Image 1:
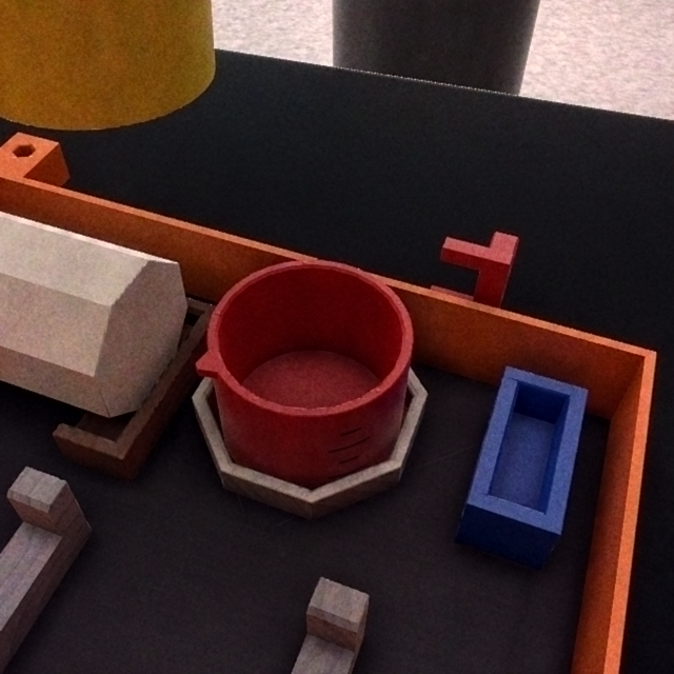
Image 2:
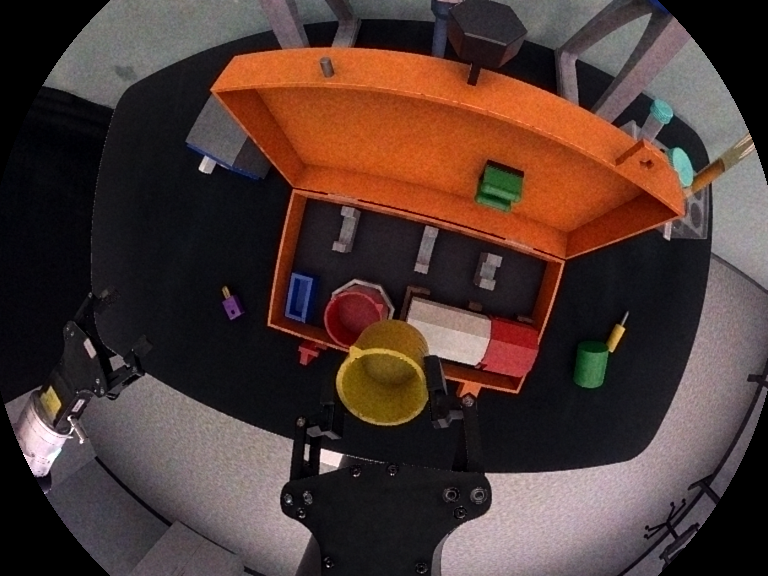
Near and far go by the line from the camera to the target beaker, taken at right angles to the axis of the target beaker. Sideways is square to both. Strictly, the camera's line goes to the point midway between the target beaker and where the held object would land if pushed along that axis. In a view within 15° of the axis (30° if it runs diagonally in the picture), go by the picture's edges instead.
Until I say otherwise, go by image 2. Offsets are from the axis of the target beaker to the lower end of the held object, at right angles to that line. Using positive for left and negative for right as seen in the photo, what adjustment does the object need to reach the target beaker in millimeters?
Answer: +38.3 mm
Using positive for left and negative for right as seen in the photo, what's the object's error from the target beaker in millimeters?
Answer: -38.3 mm
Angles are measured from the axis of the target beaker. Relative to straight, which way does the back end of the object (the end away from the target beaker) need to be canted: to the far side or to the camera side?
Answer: Camera side
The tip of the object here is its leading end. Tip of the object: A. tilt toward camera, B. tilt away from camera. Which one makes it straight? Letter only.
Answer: B
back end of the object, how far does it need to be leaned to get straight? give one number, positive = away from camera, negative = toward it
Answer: -4°
